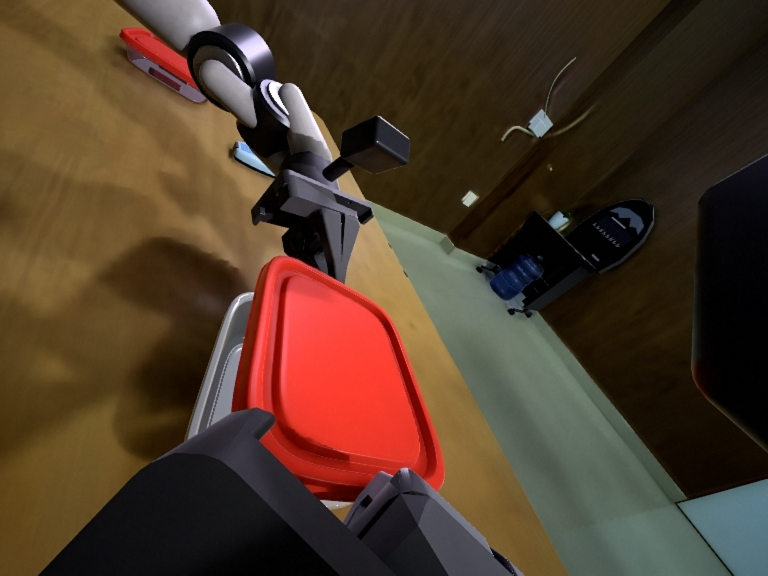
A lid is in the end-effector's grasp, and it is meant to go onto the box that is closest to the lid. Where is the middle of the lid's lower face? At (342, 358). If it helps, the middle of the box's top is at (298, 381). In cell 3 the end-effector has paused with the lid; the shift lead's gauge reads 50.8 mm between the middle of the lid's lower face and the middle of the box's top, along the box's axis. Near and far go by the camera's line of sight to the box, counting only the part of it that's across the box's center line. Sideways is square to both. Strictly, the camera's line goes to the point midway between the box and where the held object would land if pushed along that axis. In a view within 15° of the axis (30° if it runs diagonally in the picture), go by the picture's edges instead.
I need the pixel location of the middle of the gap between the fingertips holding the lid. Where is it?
(373, 486)
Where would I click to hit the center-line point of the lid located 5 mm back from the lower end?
(347, 353)
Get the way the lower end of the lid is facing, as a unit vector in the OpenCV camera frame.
[-0.65, 0.68, 0.32]
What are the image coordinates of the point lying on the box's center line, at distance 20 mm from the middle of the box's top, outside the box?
(311, 367)
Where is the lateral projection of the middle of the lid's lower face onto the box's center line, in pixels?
(334, 343)
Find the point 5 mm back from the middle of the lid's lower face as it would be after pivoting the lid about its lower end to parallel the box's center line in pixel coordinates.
(346, 354)
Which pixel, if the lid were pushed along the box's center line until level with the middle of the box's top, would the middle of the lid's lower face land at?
(304, 396)
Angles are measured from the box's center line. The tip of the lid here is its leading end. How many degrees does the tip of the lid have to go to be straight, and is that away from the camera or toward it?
11°, away from the camera
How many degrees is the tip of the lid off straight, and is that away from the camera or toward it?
11°, toward the camera
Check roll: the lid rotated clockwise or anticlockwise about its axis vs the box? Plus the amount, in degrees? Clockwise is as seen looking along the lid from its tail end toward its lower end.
1° clockwise
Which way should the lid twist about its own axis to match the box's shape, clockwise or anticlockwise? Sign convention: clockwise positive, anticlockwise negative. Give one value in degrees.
-1
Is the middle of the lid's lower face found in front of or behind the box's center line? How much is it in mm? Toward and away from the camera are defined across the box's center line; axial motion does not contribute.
5.2 mm in front
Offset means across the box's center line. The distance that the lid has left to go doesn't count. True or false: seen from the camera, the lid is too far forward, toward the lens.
True
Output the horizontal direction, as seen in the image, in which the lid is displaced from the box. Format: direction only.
right
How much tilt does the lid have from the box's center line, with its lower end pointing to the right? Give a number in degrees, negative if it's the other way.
0
